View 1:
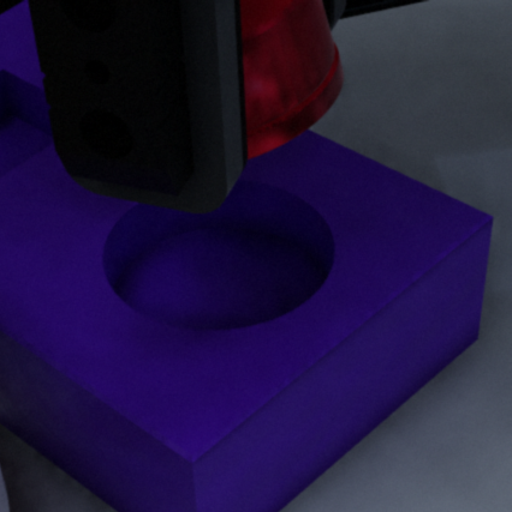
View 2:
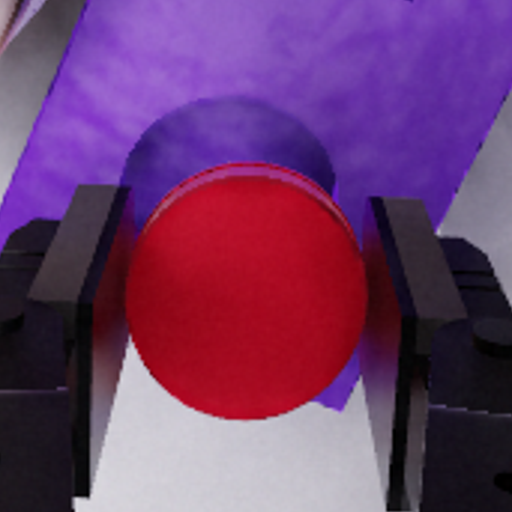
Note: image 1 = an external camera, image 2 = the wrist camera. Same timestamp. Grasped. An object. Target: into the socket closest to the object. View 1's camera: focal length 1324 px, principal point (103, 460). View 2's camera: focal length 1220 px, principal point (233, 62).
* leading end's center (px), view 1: (228, 104)
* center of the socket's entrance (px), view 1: (217, 250)
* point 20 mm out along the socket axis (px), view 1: (208, 132)
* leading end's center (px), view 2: (246, 277)
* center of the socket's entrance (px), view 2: (227, 202)
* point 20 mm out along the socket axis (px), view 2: (222, 257)
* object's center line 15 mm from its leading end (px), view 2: (245, 301)
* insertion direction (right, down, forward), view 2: [0.03, -0.25, 0.97]
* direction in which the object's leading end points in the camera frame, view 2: [0.02, -0.01, 1.00]
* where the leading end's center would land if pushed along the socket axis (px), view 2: (248, 214)
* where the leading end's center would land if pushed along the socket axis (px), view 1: (236, 238)
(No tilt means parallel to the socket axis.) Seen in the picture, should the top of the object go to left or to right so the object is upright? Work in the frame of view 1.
right
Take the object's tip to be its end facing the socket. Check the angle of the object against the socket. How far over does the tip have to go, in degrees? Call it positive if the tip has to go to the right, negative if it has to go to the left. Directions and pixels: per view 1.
-13°
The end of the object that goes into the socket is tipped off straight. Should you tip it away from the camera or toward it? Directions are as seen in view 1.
away
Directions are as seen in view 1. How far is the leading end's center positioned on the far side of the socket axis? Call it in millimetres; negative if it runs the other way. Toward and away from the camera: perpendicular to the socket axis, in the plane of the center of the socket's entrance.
+2
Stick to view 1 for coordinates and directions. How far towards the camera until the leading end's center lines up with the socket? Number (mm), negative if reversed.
+2
